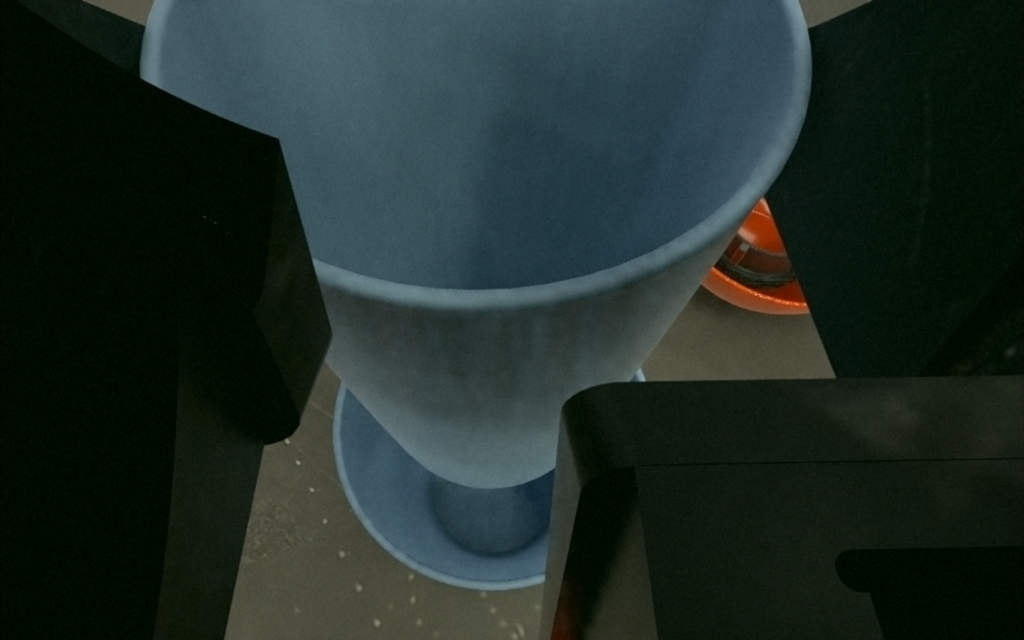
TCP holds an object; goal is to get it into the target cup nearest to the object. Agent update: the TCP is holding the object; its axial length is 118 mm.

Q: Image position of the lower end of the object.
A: (490, 385)
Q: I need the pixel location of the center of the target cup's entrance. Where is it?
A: (494, 418)
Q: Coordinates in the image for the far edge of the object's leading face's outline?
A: (490, 295)
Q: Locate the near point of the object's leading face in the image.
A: (491, 489)
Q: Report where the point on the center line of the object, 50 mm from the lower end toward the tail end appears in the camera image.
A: (487, 294)
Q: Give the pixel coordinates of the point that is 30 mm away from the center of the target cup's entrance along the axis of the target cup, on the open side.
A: (494, 384)
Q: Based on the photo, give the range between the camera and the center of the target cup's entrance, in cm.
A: 19.3 cm
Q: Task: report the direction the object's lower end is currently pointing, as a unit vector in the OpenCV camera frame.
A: [-0.01, 0.46, 0.89]
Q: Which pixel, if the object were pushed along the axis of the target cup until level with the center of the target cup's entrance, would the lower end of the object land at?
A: (490, 390)
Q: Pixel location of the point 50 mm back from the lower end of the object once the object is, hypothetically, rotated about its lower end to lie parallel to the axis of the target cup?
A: (489, 312)
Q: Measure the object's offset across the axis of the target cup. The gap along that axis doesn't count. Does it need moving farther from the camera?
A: No.
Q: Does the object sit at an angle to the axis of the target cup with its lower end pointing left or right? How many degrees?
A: 0°
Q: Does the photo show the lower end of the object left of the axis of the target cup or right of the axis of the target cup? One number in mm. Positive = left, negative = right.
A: 1.0
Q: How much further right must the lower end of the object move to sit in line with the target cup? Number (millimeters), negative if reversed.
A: 1.0
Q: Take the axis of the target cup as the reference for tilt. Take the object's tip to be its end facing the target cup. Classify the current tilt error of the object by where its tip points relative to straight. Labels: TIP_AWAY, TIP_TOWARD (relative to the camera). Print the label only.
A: TIP_TOWARD
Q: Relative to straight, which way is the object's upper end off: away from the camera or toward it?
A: Its upper end is off away from the camera.
